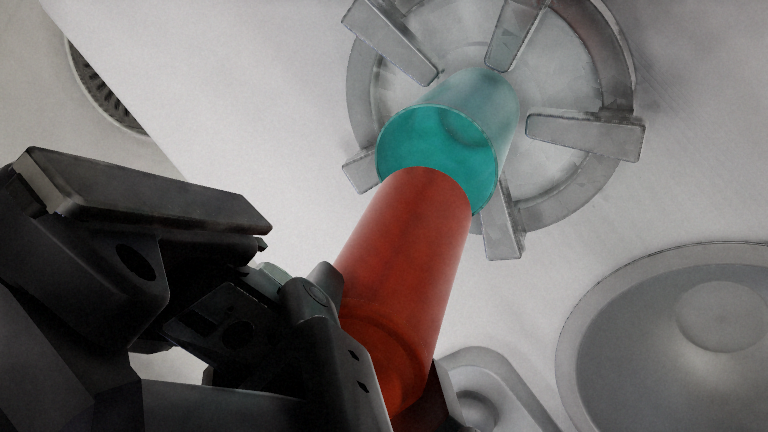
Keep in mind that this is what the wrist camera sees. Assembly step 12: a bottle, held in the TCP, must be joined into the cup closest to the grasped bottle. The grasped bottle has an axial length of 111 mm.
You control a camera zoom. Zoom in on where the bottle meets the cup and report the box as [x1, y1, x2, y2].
[240, 32, 640, 432]
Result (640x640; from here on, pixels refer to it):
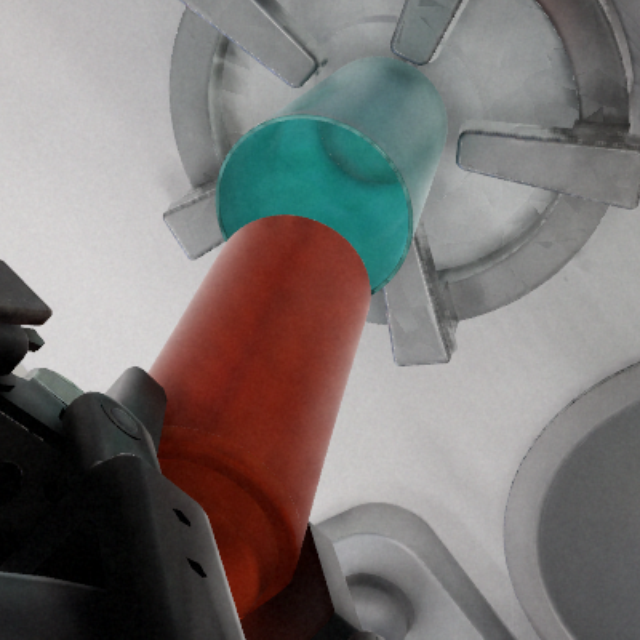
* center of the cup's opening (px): (310, 214)
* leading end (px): (291, 288)
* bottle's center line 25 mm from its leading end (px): (267, 344)
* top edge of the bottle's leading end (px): (293, 214)
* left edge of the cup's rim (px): (217, 200)
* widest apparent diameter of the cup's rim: 198 px
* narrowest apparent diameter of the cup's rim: 173 px
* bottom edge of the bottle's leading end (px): (289, 357)
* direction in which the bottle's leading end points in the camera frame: [0.24, -0.45, 0.86]
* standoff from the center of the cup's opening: 22.2 mm
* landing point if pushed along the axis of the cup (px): (320, 246)
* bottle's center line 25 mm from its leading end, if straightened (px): (252, 343)
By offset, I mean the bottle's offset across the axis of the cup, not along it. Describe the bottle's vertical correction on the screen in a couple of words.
Move it up
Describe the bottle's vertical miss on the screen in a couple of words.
Too far down
